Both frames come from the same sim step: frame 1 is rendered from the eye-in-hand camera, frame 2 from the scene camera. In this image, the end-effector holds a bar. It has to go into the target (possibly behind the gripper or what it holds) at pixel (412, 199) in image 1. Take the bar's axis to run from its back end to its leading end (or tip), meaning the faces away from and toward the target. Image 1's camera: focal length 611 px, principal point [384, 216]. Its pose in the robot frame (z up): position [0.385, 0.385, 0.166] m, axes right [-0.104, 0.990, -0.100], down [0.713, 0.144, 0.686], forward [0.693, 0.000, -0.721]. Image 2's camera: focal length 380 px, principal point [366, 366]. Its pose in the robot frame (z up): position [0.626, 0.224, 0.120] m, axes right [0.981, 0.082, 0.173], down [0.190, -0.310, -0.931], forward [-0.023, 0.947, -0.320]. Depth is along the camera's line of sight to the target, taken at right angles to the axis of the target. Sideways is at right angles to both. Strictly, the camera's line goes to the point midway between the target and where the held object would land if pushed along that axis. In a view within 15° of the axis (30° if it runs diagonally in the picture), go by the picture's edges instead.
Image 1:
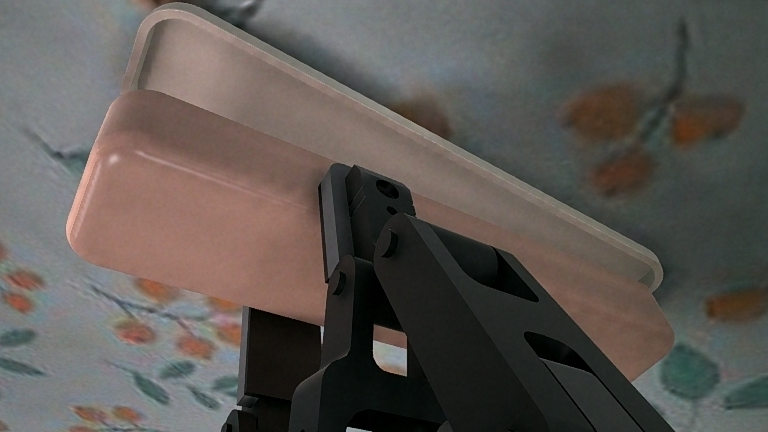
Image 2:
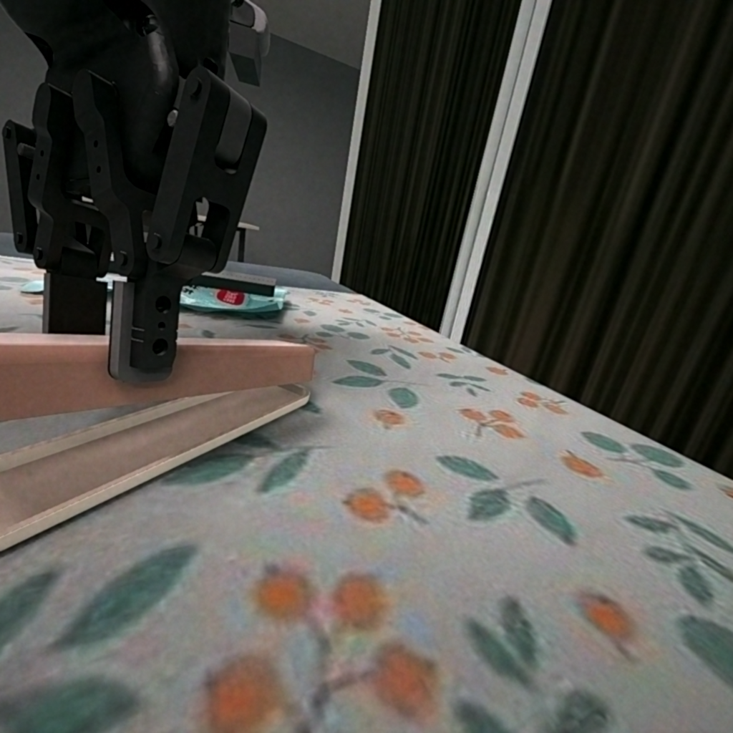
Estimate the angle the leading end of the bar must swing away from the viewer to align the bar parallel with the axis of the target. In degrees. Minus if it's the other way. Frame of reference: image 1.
-3
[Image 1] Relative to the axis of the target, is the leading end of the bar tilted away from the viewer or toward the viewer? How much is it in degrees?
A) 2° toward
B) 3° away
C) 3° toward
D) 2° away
B
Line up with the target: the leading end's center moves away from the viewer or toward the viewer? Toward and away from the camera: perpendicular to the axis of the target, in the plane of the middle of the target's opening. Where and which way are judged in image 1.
Toward
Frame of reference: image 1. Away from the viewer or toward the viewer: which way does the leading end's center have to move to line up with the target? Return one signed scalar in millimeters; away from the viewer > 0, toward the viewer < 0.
-2.4
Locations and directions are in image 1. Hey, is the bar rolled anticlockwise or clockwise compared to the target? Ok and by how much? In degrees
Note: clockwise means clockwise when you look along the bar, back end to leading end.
Clockwise, 1°
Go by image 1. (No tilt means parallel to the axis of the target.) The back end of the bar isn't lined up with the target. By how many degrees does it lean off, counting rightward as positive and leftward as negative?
+13°
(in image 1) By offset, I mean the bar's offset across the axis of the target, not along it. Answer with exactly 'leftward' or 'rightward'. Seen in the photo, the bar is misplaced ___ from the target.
rightward
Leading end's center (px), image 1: [411, 252]
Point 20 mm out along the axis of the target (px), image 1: [408, 241]
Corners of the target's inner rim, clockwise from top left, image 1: [157, 3], [668, 274], [584, 331], [123, 114]
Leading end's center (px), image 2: [175, 387]
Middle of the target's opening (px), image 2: [169, 427]
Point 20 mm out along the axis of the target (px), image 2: [169, 392]
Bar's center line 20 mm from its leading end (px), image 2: [178, 348]
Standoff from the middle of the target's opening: 22.7 mm
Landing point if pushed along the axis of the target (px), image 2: [175, 426]
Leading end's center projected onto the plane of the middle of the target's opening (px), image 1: [415, 205]
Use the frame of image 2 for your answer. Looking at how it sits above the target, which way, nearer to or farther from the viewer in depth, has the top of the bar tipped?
Away from the viewer
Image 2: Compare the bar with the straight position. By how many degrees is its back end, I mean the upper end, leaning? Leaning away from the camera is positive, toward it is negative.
+13°
